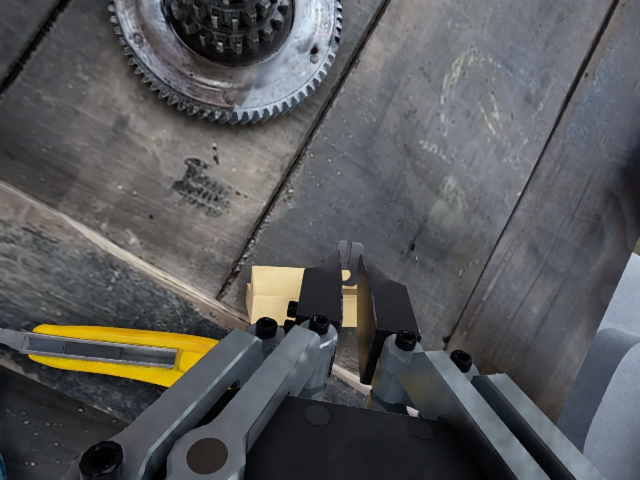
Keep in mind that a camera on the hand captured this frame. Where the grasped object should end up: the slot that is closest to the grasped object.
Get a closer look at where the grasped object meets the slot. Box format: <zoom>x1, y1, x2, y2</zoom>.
<zoom>290, 220, 390, 320</zoom>
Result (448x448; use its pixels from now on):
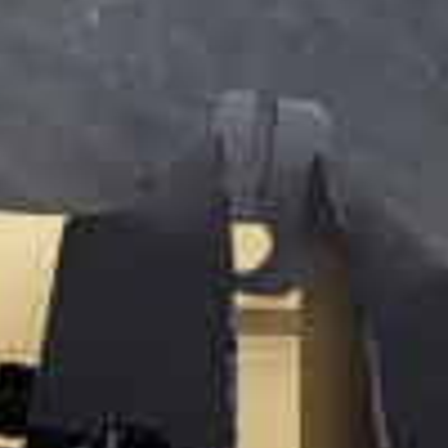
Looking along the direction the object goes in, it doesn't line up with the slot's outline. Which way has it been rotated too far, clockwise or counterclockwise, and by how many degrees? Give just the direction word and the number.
clockwise 12
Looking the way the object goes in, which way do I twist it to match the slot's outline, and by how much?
Counterclockwise, 12°
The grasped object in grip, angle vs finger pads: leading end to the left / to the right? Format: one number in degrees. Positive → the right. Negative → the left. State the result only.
0
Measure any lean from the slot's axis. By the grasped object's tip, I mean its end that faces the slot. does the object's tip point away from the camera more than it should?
no
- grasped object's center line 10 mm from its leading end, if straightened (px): (255, 194)
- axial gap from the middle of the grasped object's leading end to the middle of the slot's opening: 3.0 mm
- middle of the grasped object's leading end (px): (237, 291)
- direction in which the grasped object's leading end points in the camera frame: [-0.16, 0.95, 0.26]
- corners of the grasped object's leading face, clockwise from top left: (181, 279), (293, 297), (294, 303), (181, 284)
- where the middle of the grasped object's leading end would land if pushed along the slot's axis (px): (232, 319)
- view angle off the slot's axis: 62°
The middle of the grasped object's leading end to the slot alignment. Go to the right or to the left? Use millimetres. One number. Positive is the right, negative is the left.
+1.0
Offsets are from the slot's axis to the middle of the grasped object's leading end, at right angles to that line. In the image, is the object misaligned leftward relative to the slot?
Yes
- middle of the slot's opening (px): (243, 320)
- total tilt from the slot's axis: 6°
